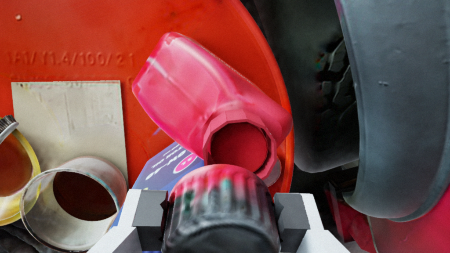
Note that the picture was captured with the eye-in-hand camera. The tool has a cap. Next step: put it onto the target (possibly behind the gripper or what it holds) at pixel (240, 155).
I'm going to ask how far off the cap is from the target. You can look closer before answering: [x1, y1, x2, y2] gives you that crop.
[120, 63, 310, 253]
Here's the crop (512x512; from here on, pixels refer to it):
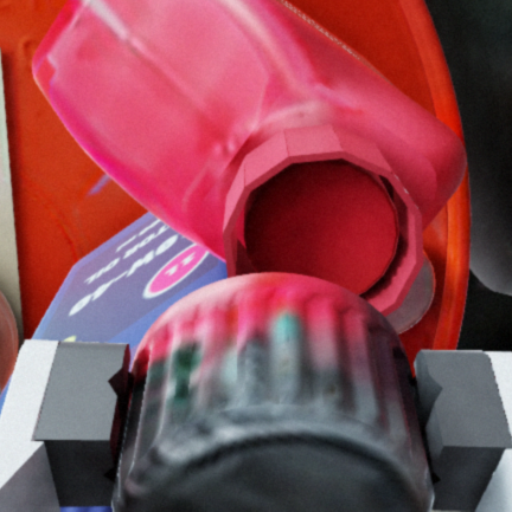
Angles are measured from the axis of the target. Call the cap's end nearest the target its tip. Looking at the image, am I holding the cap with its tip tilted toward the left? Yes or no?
No
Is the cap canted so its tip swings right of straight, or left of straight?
Right
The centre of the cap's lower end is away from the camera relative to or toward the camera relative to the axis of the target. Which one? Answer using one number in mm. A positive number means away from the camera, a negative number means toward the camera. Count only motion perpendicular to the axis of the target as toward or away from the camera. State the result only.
12
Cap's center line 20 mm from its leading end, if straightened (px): (274, 473)
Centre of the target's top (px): (323, 249)
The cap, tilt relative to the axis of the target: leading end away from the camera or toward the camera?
Toward
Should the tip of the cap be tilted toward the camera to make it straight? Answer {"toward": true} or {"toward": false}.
{"toward": false}
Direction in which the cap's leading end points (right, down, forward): [-0.03, -0.42, 0.90]
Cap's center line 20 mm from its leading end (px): (273, 492)
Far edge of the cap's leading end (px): (288, 491)
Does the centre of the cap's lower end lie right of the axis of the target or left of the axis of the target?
Left
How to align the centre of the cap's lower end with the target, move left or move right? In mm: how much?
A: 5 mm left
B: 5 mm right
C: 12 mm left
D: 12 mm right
D
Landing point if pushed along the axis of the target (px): (267, 313)
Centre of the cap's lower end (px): (271, 391)
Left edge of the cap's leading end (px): (132, 406)
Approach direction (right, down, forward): [-0.04, -0.28, 0.96]
